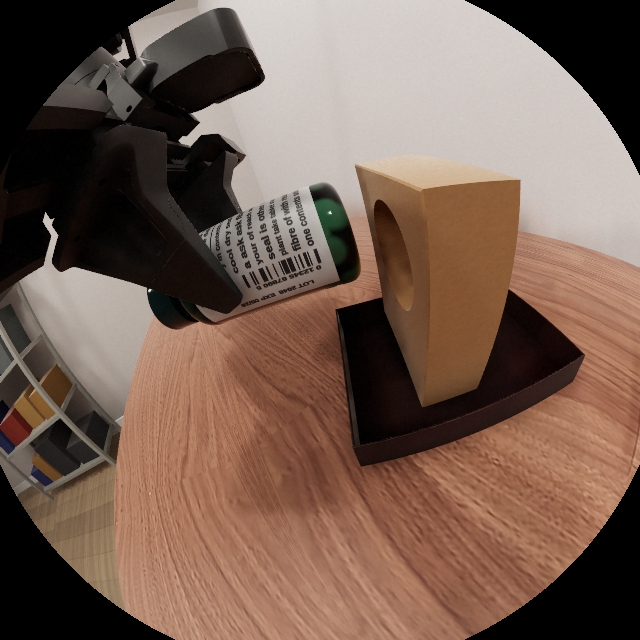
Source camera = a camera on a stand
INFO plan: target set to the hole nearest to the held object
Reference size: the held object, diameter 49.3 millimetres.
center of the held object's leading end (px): (347, 228)
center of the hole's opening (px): (391, 255)
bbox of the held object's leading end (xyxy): [332, 182, 363, 273]
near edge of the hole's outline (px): (408, 257)
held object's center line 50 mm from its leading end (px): (250, 262)
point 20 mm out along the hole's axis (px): (348, 266)
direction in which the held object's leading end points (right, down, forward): [0.95, -0.28, -0.15]
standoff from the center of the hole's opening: 14.7 mm
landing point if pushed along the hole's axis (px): (377, 220)

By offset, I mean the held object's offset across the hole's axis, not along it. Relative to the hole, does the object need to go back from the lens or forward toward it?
Forward toward the lens, 9.7 mm.

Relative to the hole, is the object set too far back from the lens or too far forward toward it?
Too far back from the lens, 9.7 mm.

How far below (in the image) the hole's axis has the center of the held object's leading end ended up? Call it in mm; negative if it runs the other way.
-16.9
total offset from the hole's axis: 19.5 mm
